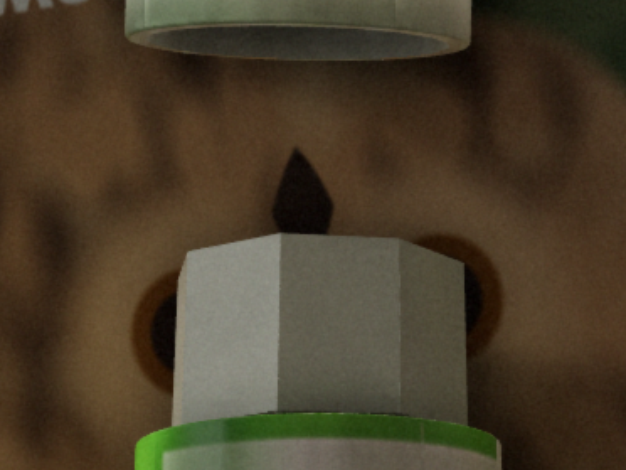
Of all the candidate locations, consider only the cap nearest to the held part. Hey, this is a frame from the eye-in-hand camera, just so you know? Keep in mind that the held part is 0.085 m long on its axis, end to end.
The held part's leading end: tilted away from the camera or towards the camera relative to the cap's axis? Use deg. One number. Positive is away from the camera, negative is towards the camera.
14.6
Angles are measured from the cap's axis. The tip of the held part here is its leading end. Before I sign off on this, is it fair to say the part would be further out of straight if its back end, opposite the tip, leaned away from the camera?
No
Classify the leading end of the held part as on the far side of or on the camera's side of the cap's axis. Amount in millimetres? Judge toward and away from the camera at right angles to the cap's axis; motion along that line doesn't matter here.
0 mm
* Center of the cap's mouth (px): [297, 43]
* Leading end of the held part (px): [318, 270]
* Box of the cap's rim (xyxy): [146, 25, 446, 58]
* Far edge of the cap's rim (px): [298, 58]
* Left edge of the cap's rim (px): [145, 39]
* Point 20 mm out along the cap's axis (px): [291, 288]
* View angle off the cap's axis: 83.9°
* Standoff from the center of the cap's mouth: 19 mm
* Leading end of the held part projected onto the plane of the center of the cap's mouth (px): [324, 43]
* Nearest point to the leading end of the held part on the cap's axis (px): [291, 270]
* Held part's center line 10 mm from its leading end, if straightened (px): [315, 397]
